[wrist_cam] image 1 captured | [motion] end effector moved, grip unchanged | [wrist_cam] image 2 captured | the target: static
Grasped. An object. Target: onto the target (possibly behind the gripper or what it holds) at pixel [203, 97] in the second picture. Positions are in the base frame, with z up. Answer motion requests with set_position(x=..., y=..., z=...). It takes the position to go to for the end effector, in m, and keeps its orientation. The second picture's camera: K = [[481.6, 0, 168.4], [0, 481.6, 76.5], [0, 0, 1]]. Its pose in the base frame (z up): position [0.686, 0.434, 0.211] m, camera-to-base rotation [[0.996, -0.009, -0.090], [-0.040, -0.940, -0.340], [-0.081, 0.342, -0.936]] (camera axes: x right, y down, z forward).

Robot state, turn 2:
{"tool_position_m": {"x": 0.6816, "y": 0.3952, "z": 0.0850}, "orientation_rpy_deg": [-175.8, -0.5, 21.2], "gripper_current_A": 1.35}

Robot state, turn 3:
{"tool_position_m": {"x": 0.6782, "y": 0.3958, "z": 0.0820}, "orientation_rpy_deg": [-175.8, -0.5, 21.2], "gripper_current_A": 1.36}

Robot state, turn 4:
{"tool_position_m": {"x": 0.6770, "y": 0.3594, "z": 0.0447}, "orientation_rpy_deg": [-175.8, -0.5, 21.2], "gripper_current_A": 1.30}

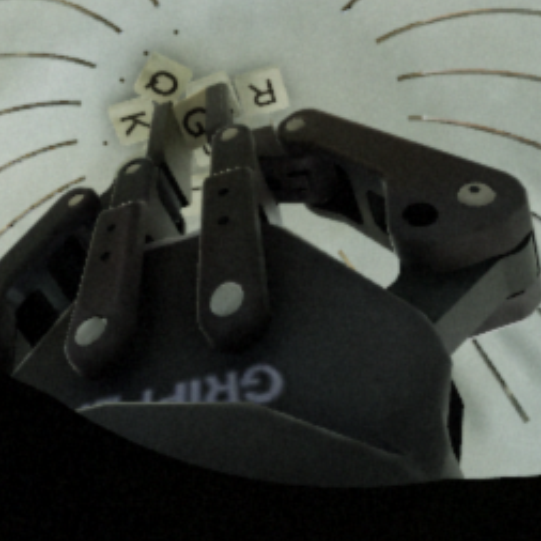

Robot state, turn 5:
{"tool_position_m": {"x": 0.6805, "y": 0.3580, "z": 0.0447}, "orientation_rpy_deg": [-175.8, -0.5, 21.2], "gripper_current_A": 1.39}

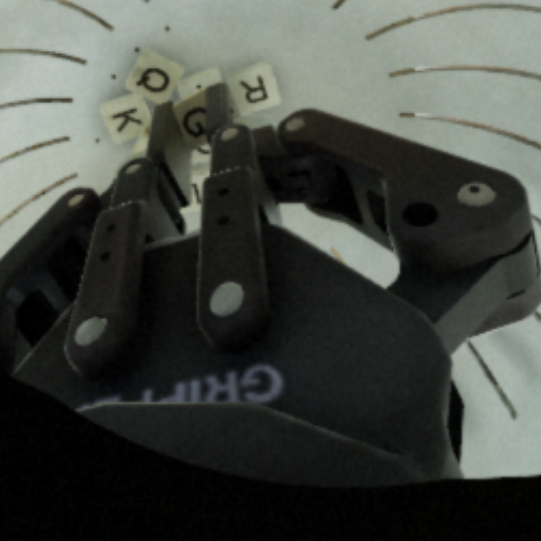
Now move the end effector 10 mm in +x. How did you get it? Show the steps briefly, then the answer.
Now at {"x": 0.6805, "y": 0.3580, "z": 0.0447}
Move by {"x": 0.0100, "y": 0.0000, "z": 0.0000}
x: 0.6805 + 0.0100 = 0.6905
y: 0.3580 + 0.0000 = 0.3580
z: 0.0447 + 0.0000 = 0.0447
So: set_position(x=0.6905, y=0.3580, z=0.0447)

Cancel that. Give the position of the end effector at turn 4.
{"x": 0.6770, "y": 0.3594, "z": 0.0447}

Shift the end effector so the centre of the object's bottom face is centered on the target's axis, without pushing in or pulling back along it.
set_position(x=0.6820, y=0.3579, z=0.0447)
